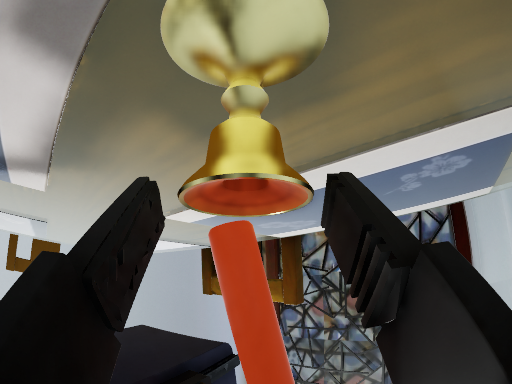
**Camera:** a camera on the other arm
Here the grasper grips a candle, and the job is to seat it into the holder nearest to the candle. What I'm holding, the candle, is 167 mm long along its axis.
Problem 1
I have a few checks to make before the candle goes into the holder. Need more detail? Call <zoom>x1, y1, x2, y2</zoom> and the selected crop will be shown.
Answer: <zoom>70, 104, 350, 384</zoom>
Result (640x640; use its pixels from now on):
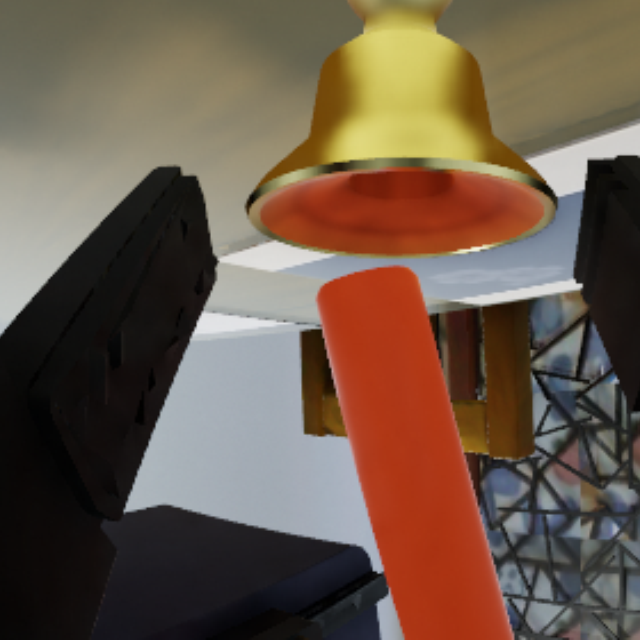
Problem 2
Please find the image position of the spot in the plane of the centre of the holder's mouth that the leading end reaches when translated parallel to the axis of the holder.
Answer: (365, 225)
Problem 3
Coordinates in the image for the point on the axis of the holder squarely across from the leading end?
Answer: (403, 280)
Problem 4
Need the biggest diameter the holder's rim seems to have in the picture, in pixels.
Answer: 274
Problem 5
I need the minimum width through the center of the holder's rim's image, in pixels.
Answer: 80
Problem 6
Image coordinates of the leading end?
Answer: (365, 280)
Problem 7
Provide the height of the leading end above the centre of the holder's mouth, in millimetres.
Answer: 6.4
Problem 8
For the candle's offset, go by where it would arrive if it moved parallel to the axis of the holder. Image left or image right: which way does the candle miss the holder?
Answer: Image left
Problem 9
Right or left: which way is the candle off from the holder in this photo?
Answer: It's off to the left.
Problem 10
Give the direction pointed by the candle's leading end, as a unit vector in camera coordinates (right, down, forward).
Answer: [-0.25, -0.92, 0.31]
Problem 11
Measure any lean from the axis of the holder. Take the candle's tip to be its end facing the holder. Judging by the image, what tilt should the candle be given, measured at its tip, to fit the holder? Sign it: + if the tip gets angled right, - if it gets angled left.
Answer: 13°
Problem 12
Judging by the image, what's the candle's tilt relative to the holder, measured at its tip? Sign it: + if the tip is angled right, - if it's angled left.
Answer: -13°
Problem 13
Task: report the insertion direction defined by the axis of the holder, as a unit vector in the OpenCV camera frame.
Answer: [-0.03, -0.95, 0.32]
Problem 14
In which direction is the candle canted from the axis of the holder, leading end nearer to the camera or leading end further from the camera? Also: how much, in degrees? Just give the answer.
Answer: 1° further
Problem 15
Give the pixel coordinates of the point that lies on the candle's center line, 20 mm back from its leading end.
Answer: (409, 458)
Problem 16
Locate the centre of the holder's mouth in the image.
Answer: (402, 224)
